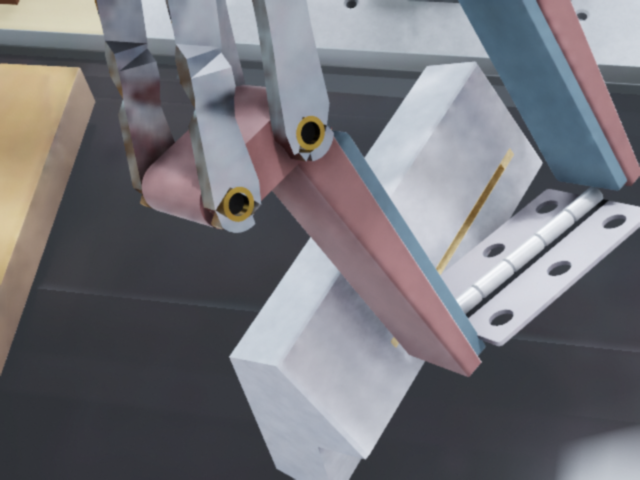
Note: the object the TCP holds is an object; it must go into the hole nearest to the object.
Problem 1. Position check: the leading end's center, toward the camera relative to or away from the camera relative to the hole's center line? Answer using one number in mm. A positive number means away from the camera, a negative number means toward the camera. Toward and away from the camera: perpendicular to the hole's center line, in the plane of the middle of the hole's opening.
0

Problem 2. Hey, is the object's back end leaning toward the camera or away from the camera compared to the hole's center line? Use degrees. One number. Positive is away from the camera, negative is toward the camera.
-8

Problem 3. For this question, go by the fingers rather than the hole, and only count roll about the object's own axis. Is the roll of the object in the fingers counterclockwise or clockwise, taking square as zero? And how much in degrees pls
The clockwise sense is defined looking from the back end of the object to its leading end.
Clockwise, 9°

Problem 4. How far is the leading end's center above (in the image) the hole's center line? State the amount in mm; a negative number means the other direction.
-1

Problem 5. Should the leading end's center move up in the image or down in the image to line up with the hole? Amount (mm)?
Up, 1 mm

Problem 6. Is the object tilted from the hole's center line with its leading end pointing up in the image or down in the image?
Up

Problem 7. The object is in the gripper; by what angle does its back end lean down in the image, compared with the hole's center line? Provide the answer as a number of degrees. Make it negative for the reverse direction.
8

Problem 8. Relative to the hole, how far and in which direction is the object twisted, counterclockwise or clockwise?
It's twisted 14° clockwise.

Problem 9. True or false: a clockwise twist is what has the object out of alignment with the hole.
True

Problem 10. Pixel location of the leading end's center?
(477, 247)

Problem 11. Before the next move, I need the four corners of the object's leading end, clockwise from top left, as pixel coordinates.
(400, 306), (547, 188), (548, 192), (402, 311)

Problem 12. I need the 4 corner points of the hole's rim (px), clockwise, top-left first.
(500, 163), (504, 169), (406, 329), (401, 324)

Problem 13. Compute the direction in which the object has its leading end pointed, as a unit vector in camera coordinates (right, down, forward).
[-0.54, -0.17, 0.82]

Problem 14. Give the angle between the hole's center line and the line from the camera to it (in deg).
48°

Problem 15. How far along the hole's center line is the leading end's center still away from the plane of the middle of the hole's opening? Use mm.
7 mm

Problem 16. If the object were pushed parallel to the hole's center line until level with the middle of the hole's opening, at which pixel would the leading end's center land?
(456, 246)
